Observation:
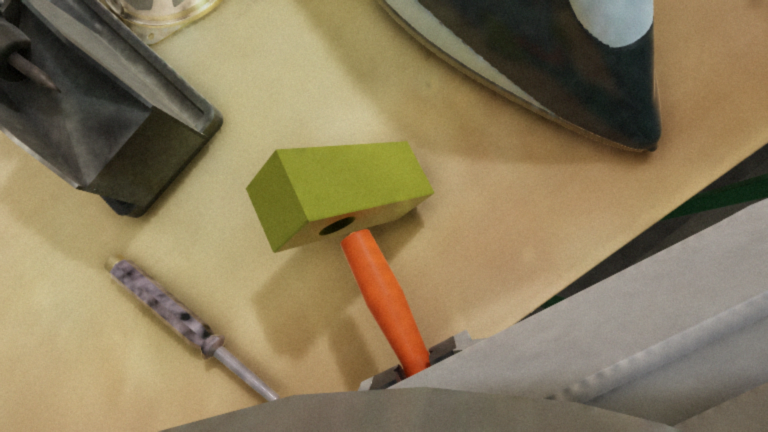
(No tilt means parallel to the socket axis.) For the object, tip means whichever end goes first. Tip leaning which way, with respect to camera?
Away from the camera.

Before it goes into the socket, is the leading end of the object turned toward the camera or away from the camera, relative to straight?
away

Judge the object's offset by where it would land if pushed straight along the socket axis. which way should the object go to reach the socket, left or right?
left

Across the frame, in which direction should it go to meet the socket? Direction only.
left
